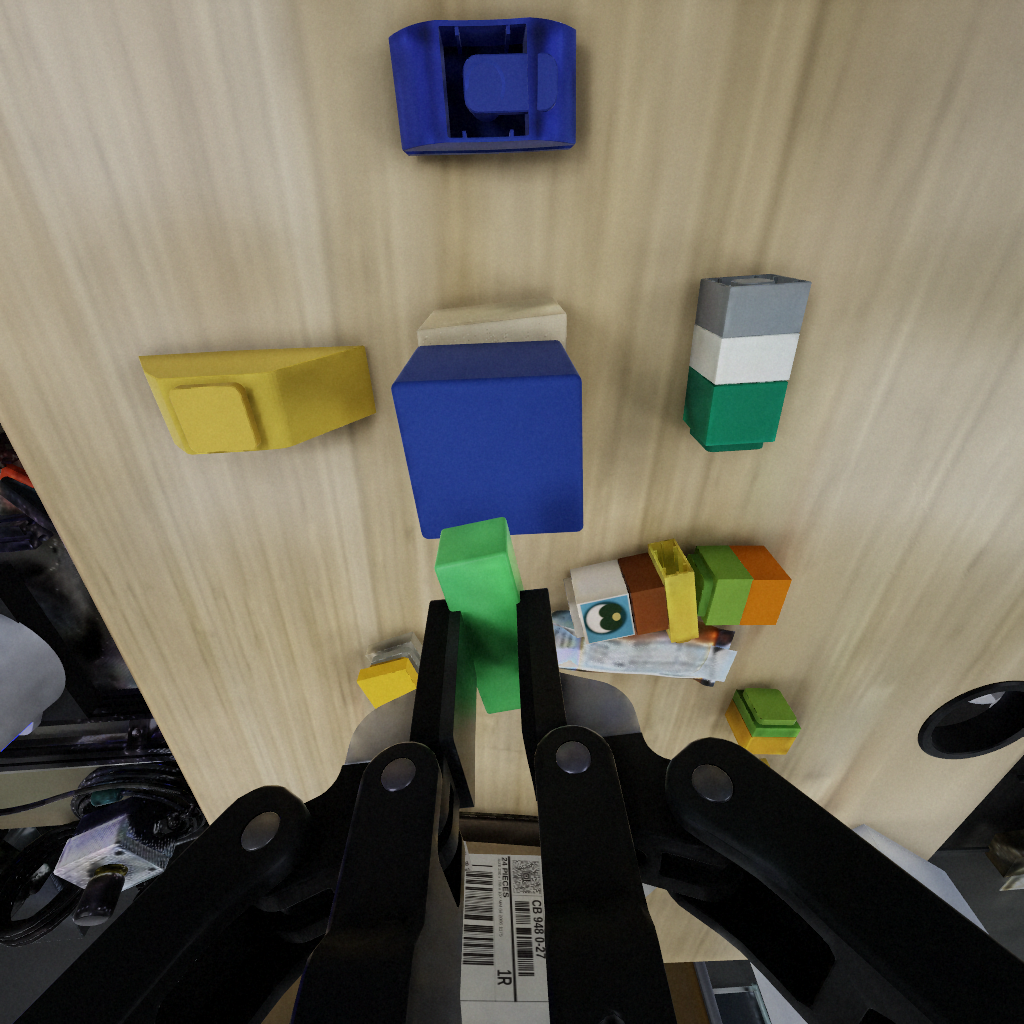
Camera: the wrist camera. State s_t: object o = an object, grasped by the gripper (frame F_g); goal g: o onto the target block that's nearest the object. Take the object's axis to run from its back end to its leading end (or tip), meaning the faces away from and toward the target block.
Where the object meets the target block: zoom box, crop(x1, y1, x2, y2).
crop(230, 270, 750, 790)
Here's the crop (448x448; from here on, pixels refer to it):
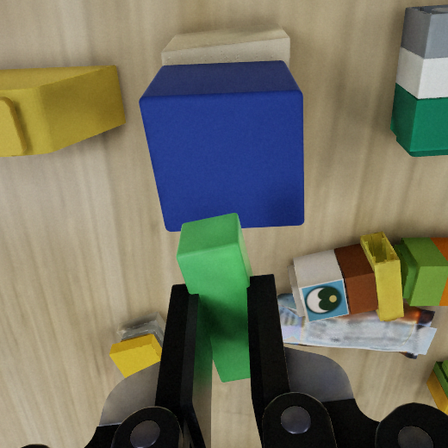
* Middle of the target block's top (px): [228, 169]
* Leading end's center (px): [229, 284]
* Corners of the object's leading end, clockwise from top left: [180, 222], [237, 210], [269, 336], [222, 345]
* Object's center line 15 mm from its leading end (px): [229, 321]
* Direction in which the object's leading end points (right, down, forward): [-0.04, -0.51, 0.86]
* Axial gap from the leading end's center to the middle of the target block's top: 34.4 mm
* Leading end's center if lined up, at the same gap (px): [230, 223]
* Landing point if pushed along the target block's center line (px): [227, 222]
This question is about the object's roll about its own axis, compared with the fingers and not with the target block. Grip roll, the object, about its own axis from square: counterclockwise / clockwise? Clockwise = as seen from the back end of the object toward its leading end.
Counterclockwise
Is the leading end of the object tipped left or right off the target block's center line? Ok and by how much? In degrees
Right, 0.2 degrees
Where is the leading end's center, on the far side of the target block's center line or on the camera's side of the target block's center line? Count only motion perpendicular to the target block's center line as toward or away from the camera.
Far side
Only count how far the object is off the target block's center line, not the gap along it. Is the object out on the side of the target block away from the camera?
Yes
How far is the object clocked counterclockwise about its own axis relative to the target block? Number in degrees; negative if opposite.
7.1
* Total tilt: 0.3 degrees
